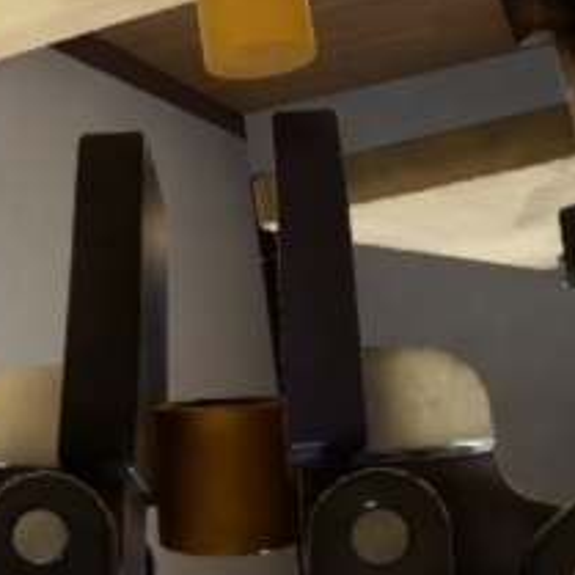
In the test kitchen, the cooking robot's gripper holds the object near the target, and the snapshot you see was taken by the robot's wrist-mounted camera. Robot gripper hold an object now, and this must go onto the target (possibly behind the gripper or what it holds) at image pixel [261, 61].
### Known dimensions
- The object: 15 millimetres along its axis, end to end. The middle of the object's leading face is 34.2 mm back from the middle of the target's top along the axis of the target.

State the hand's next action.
Tilt the object's rear end 4.0° right, pivoting on its leading end. Move the object 8 mm right and 8 mm to the near side. Then guide it straight on.
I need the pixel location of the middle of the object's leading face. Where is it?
(224, 402)
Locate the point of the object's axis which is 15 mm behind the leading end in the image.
(230, 538)
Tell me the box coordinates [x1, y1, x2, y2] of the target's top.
[205, 41, 316, 78]
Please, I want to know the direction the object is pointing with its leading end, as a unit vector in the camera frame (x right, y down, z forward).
[-0.04, -0.97, 0.26]
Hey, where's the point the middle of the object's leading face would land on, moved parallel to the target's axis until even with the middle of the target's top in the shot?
(187, 93)
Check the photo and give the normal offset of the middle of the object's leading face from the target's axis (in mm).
12 mm
